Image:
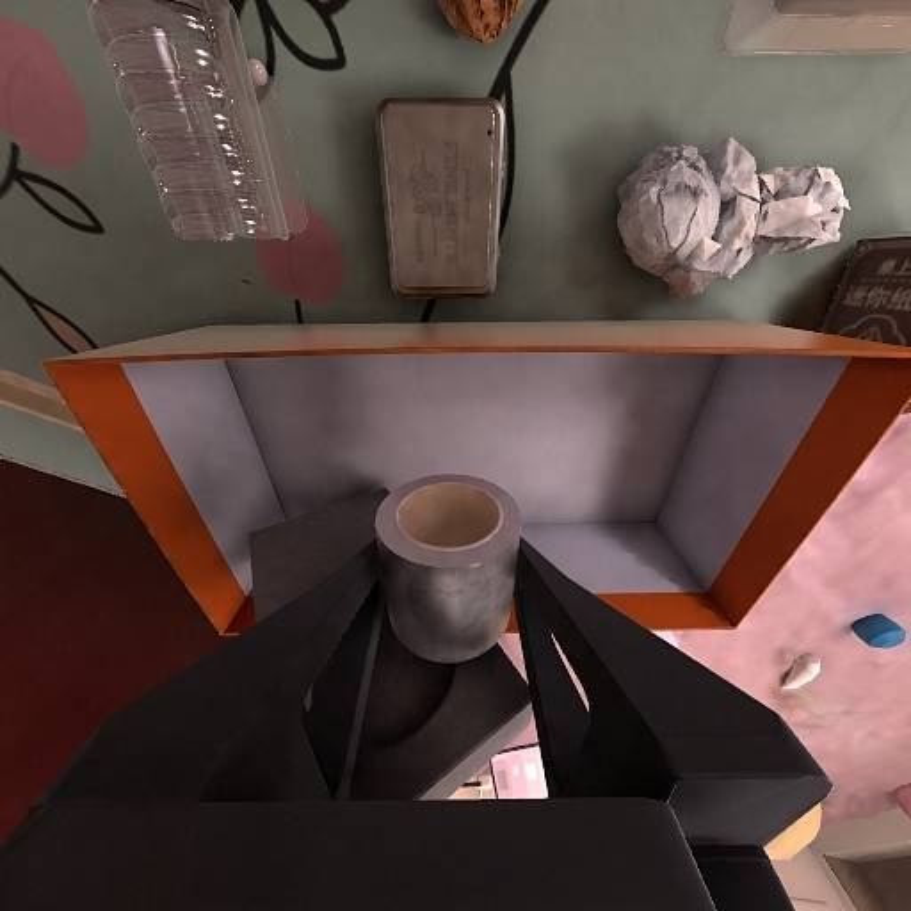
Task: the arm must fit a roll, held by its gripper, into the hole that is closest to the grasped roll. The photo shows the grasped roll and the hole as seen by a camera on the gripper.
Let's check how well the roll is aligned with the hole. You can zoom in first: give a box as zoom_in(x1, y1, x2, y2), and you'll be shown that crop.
zoom_in(230, 430, 670, 870)
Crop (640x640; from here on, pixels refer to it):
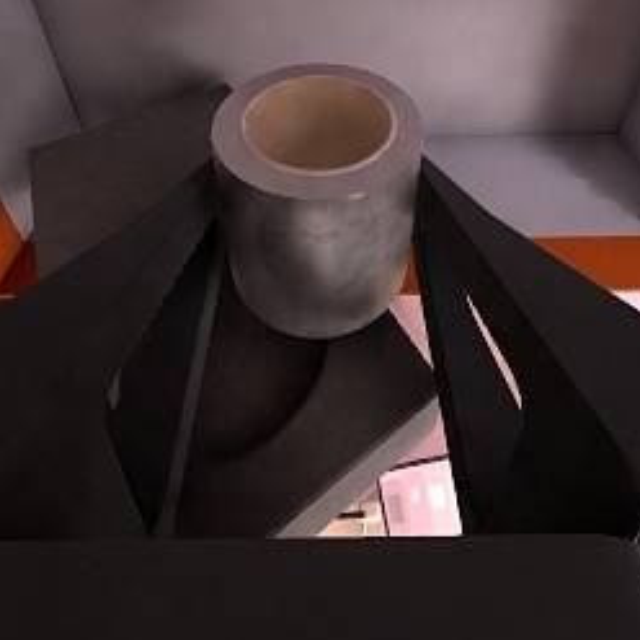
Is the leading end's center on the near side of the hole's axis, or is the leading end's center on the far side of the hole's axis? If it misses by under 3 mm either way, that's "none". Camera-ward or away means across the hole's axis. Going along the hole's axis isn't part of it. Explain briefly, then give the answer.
Leading end at (319,248), hole at (222,321)
Gap along the axis ≈ 4.6 mm
Pushed straight in, it lands at (319,258)
Its miss has a component of 42.5 px to the far side
Scale that way ≈ 3.88 px/mm
Offset = 42.5 / 3.88 = 11.0 mm
Final answer: far side
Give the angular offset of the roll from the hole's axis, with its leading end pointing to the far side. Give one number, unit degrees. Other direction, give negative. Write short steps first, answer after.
If it were straight, the roll would be seen about 34° from end-on
It's seen about 37° from end-on
Its back end leans 37 - 34 = 3° to the far side, so its leading end points to the near side
Final answer: -3
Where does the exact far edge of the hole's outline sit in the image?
(221,227)
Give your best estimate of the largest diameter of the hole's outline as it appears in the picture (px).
256 px
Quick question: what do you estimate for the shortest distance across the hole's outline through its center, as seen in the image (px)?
207 px
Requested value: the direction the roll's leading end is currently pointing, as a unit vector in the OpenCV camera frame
[0.00, 0.88, 0.47]
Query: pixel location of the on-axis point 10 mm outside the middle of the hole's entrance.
(217,297)
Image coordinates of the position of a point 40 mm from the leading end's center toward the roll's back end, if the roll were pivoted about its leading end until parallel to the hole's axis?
(317,134)
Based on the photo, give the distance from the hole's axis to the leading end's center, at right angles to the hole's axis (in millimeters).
27.8 mm
